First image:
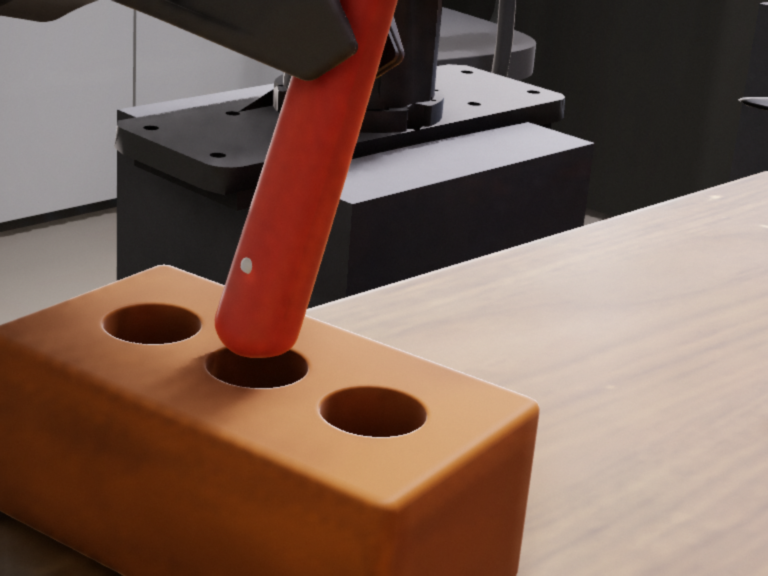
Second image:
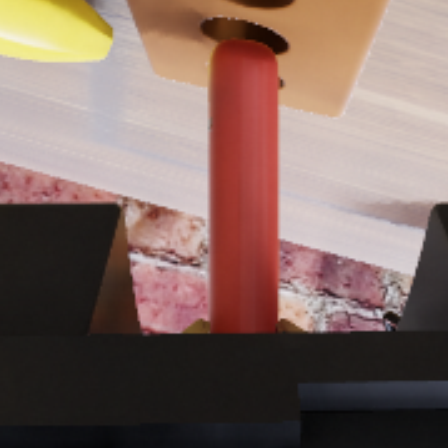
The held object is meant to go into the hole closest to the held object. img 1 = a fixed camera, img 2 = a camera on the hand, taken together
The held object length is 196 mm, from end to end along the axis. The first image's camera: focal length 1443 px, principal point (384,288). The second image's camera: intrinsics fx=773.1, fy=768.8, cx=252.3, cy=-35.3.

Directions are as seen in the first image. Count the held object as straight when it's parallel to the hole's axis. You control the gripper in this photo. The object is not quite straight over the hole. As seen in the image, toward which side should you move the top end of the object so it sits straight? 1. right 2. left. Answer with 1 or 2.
2
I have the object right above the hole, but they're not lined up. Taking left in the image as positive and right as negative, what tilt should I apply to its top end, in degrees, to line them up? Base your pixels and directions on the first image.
10.5°
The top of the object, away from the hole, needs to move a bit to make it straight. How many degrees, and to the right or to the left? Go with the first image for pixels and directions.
10.5° to the left
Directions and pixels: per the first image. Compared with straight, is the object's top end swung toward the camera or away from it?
The top end is swung away from the camera.
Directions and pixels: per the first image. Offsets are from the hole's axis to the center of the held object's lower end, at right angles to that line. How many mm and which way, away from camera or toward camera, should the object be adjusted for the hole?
1.7 mm toward the camera.
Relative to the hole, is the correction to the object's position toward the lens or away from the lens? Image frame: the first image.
Toward the lens
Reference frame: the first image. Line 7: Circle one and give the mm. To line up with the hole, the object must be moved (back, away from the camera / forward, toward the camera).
Forward, toward the camera, 1.7 mm
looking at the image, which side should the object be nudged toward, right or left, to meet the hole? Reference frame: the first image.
right
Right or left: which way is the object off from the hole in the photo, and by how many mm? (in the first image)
Left, 1.7 mm
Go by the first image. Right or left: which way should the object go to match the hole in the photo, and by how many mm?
Right, 1.7 mm
